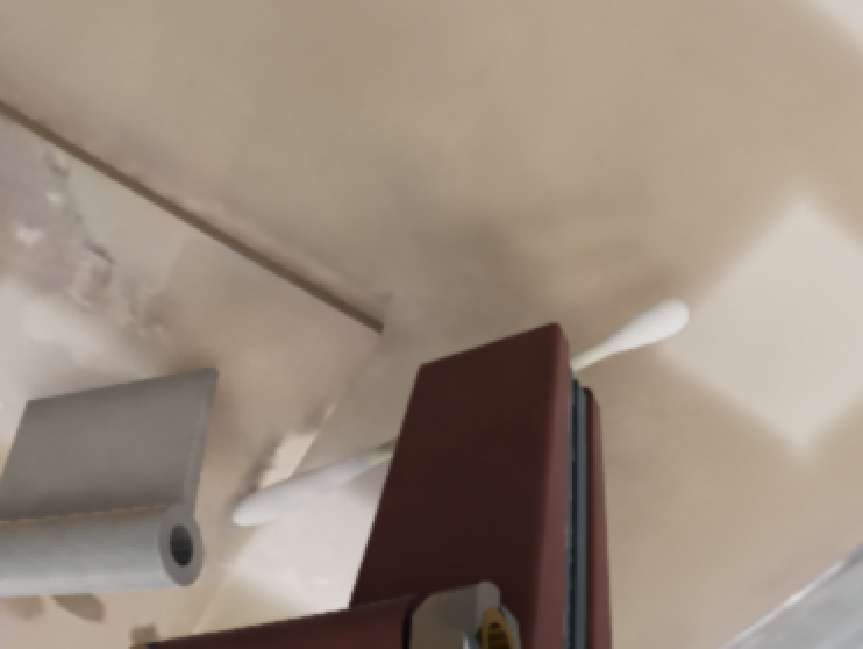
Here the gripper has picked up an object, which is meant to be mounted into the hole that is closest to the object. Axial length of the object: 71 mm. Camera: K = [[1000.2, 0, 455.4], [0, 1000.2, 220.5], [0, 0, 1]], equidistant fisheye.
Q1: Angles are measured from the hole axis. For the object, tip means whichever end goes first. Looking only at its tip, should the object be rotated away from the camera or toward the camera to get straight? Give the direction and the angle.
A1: Away from the camera, 7.0°
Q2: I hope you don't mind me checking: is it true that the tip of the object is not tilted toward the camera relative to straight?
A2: No
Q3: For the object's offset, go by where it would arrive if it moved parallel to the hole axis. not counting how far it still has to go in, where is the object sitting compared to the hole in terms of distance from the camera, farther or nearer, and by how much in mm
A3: farther, 1.5 mm
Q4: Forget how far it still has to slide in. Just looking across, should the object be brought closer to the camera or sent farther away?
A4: closer
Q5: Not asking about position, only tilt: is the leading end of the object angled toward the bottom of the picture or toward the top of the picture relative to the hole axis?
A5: Down
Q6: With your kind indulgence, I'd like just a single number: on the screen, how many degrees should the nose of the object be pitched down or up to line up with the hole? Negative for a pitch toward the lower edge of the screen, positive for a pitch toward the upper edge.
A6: +15.5°
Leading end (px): (233, 518)
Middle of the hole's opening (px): (181, 545)
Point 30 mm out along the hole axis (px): (368, 523)
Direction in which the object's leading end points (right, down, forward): [-0.90, 0.44, 0.04]
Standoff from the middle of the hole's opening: 8.6 mm
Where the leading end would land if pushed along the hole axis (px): (184, 524)
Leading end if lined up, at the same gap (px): (231, 540)
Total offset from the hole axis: 3.4 mm
